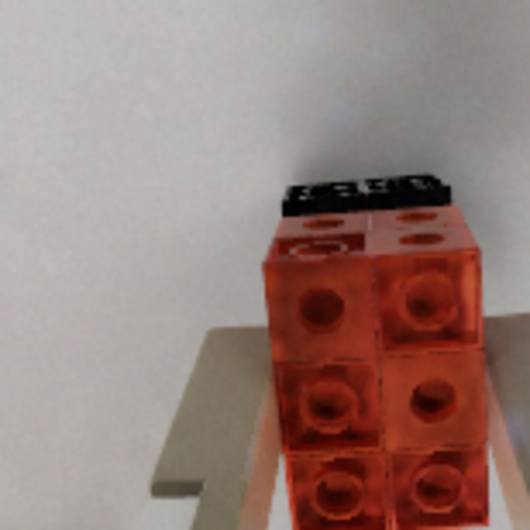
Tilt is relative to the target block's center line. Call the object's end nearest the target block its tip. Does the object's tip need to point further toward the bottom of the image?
Yes
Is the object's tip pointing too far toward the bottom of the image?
No
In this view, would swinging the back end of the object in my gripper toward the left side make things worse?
Yes
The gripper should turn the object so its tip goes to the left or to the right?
So the tip goes to the left.
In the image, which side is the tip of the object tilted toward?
Right
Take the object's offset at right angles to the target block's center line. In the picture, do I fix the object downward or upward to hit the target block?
Fix it upward in the picture.
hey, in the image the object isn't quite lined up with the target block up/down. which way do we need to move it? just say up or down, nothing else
up
